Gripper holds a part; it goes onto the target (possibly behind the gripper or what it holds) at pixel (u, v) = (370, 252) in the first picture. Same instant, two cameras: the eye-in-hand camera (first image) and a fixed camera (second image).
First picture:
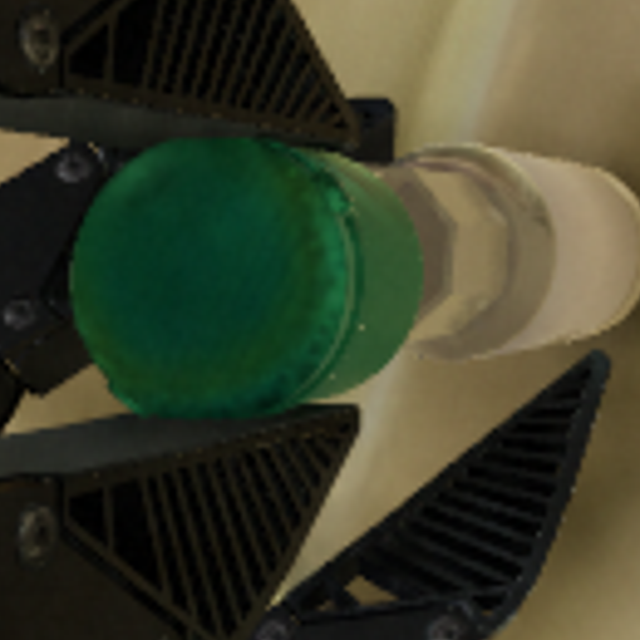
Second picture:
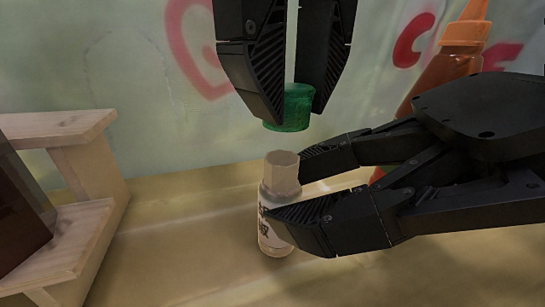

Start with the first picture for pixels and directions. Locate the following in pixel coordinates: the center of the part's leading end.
(304, 275)

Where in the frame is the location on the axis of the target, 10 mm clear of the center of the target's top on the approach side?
(340, 252)

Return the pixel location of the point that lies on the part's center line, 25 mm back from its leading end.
(207, 278)

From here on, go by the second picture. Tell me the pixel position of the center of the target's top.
(282, 157)

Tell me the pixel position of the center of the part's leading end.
(285, 124)

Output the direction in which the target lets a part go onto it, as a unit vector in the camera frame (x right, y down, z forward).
[-0.03, 0.87, 0.49]

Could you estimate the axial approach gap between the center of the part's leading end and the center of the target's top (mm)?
25 mm

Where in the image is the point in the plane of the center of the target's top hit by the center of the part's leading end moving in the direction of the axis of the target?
(283, 155)

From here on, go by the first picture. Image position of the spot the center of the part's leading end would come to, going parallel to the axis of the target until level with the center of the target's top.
(386, 272)

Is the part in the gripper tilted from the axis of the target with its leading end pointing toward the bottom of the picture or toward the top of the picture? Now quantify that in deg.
0°

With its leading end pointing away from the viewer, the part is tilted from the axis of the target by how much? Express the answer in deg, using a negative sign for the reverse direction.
+1

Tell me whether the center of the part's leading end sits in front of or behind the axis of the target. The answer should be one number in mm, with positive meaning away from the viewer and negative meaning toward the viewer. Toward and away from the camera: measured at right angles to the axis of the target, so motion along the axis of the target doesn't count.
-2
